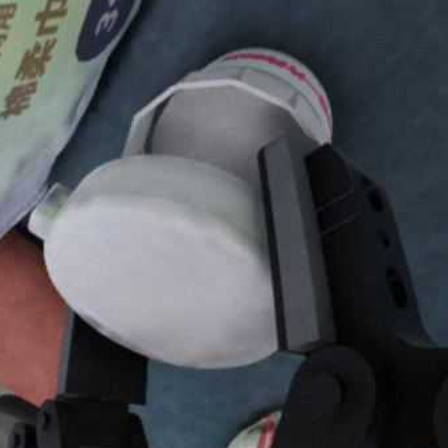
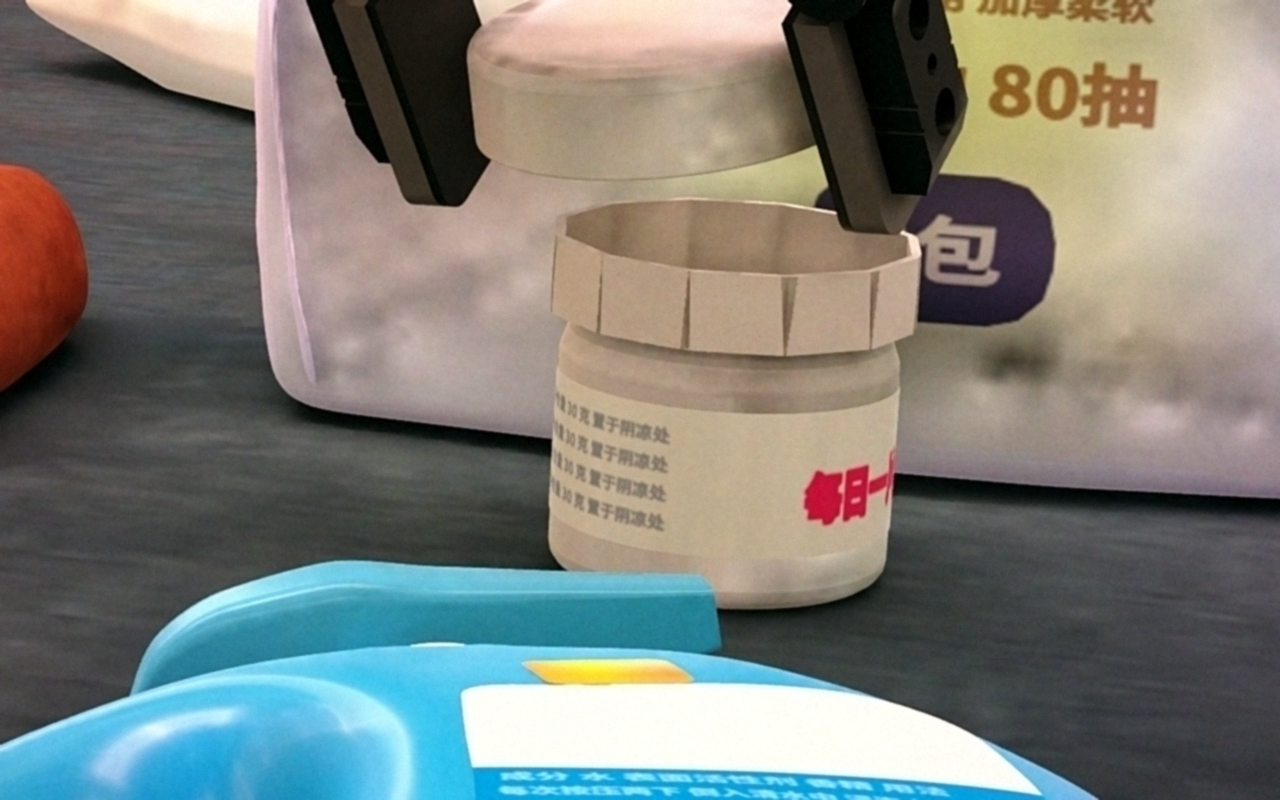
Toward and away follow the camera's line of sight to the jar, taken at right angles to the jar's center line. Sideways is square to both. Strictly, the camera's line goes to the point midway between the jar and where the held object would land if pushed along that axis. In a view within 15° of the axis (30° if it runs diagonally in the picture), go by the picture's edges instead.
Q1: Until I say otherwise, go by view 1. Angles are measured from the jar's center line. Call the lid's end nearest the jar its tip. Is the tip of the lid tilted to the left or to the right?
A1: The tip is tilted to the left.

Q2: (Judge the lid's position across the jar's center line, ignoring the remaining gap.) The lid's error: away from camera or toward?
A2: Away from the camera.

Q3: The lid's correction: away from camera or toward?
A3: Toward the camera.

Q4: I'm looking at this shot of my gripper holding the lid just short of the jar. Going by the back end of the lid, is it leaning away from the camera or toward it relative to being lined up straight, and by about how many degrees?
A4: Away from the camera, 8°
